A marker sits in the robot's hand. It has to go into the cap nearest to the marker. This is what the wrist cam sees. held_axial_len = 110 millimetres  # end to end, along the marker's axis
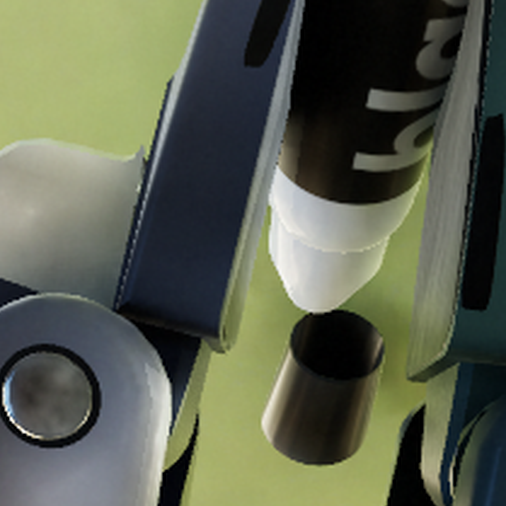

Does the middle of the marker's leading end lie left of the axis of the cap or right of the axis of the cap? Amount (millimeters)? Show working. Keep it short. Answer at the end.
Leading end at (316, 288), cap at (337, 344)
Gap along the axis ≈ 17.8 mm
Pushed straight in, it lands at (298, 366)
Its miss has a component of 32.7 px left
Scale that way ≈ 6.5 px/mm
Offset = 32.7 / 6.5 = 5.0 mm
Answer: Left, 5.0 mm
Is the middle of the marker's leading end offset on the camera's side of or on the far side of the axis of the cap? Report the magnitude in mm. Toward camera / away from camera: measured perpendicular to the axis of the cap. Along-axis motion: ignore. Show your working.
Leading end at (316, 288), cap at (337, 344)
Gap along the axis ≈ 17.8 mm
Pushed straight in, it lands at (298, 366)
Its miss has a component of 30.9 px towards the camera
Scale that way ≈ 4.9 px/mm
Offset = 30.9 / 4.9 = 6.3 mm
Answer: Camera's side, 6.3 mm
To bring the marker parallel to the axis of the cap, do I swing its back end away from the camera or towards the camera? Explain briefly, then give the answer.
If it were straight, the marker would be seen about 44° from end-on
It's seen about 34° from end-on
Its back end leans 44 - 34 = 10° towards the camera, so its leading end points away from the camera
Answer: Away
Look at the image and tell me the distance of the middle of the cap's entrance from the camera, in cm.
11.9 cm
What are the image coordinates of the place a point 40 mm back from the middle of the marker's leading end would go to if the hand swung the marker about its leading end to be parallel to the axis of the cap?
(376, 25)
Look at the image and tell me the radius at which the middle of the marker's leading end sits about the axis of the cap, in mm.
8.1 mm
